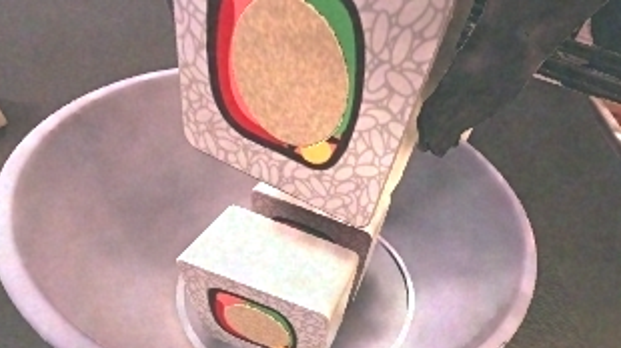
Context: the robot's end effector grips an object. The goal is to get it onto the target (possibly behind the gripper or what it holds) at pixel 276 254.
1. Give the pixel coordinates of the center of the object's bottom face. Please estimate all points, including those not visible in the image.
[308, 212]

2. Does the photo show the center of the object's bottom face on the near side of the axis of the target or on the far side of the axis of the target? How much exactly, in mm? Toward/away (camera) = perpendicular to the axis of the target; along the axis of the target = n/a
far side, 13.9 mm

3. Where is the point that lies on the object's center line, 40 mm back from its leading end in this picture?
[347, 30]

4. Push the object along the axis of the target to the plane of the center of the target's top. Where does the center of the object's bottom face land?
[307, 218]

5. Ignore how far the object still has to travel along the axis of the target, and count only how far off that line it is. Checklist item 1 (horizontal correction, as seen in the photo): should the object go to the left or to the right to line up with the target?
Left

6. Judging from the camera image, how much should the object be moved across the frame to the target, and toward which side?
7.4 mm toward the left

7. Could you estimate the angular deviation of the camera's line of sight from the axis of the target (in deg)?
42°

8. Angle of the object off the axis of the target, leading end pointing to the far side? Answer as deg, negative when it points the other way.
-5

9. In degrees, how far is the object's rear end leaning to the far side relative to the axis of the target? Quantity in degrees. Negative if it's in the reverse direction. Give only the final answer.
5

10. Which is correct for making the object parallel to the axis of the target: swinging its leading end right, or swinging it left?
right

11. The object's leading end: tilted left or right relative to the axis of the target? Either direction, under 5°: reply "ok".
left

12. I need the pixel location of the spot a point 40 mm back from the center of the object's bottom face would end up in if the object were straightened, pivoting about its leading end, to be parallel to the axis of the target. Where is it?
[322, 28]

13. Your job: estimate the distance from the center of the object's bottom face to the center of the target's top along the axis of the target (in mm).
2.1 mm
